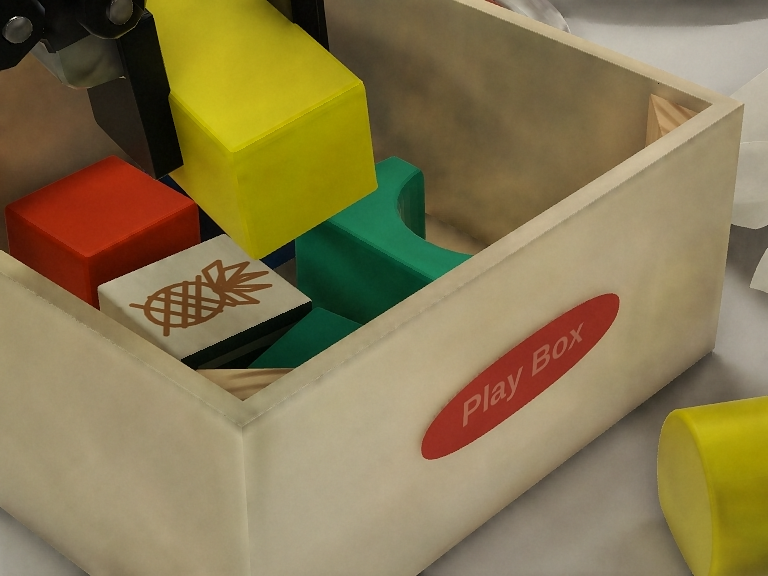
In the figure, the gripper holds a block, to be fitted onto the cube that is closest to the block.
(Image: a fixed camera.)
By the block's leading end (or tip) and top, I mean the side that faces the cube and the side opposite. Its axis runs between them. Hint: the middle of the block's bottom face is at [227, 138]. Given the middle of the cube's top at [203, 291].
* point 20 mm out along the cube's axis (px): [196, 204]
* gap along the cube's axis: 23.8 mm
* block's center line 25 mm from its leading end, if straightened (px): [219, 22]
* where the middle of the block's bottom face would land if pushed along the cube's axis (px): [235, 241]
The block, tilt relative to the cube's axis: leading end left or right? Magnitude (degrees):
right, 4°
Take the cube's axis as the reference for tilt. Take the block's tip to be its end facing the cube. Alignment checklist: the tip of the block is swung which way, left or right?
right
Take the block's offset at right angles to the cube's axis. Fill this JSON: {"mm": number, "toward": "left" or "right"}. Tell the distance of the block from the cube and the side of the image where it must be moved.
{"mm": 6.9, "toward": "left"}
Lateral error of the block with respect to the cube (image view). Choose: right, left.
Right
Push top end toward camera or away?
away
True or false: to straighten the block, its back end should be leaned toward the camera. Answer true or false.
false
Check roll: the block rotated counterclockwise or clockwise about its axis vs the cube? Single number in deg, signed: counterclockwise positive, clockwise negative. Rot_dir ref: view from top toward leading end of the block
0
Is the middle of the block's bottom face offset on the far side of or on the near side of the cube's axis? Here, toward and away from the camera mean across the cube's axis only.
far side
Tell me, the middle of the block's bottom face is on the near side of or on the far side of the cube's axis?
far side
